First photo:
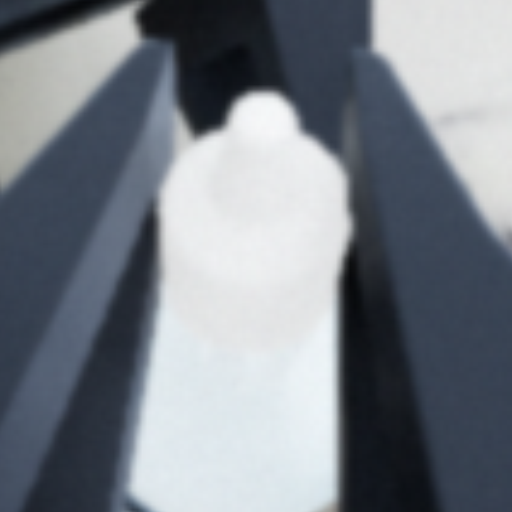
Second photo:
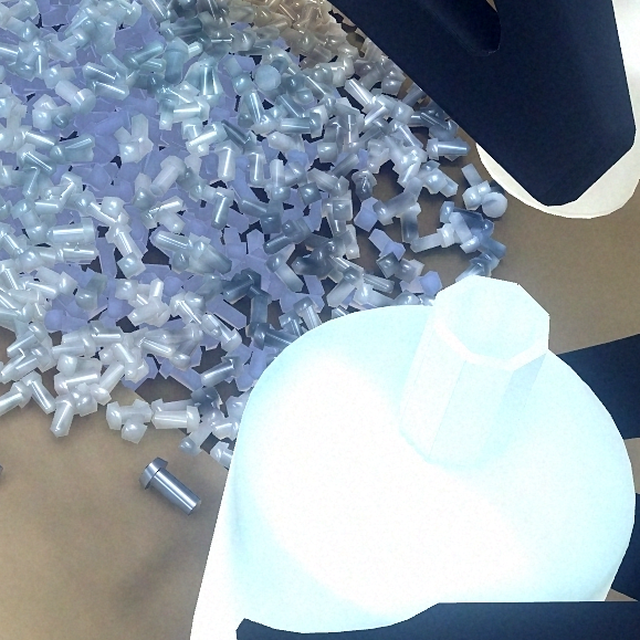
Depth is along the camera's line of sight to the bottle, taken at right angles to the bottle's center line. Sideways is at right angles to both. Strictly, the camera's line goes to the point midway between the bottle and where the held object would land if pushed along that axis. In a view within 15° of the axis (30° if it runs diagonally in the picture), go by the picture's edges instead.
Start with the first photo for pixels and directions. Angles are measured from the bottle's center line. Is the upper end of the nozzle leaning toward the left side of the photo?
Yes
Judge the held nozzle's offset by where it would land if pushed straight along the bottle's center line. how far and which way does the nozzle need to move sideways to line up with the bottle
2.7 mm right
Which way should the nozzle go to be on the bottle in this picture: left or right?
right
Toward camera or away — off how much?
4.2 mm toward the camera.
